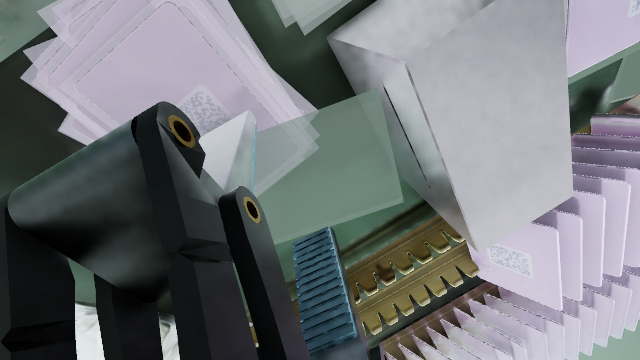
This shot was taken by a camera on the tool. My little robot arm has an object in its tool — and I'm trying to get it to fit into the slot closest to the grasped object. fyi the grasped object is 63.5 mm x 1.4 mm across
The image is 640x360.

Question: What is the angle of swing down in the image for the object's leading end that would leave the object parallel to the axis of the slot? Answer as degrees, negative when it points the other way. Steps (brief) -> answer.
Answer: Leading end at (392, 152)
50 mm back along its center line: (292, 187)
If it were straight, that would be at (303, 211)
The difference has a component of 26.4 px up in the image
At about 2.09 px/mm, that's 26.4 / 2.09 = 12.6 mm
Its tail end leans asin(12.6 / 50) = 15° that way, so its leading end points down in the image
Final answer: -15
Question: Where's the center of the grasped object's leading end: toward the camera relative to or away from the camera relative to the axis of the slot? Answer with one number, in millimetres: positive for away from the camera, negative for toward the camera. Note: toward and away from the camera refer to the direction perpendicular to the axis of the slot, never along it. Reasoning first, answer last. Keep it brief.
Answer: Leading end at (392, 152), slot at (409, 142)
Gap along the axis ≈ 7.3 mm
Pushed straight in, it lands at (406, 143)
Its miss has a component of 2.8 px away from the camera
Scale that way ≈ 0.53 px/mm
Offset = 2.8 / 0.53 = 5.3 mm
Final answer: 5.3
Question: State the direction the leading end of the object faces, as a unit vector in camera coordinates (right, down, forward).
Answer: [0.94, -0.33, -0.09]
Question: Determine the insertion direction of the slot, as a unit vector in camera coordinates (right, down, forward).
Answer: [0.83, -0.55, -0.08]
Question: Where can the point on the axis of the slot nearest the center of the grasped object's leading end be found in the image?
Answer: (395, 152)
